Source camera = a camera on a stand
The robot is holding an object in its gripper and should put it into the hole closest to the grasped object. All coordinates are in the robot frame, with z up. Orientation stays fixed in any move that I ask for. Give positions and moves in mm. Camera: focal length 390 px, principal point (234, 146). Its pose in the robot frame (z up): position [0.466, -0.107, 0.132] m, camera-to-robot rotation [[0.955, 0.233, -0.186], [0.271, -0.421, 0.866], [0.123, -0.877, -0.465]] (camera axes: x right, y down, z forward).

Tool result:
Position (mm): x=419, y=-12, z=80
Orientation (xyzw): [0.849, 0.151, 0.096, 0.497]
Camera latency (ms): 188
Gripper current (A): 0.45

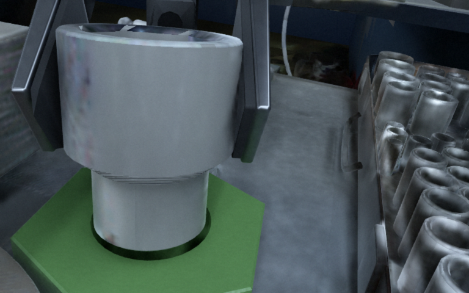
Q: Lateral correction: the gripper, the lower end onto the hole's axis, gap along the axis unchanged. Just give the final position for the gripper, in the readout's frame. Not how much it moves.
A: x=417, y=-8, z=80

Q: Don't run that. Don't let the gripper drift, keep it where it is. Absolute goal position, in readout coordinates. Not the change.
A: x=419, y=-12, z=80
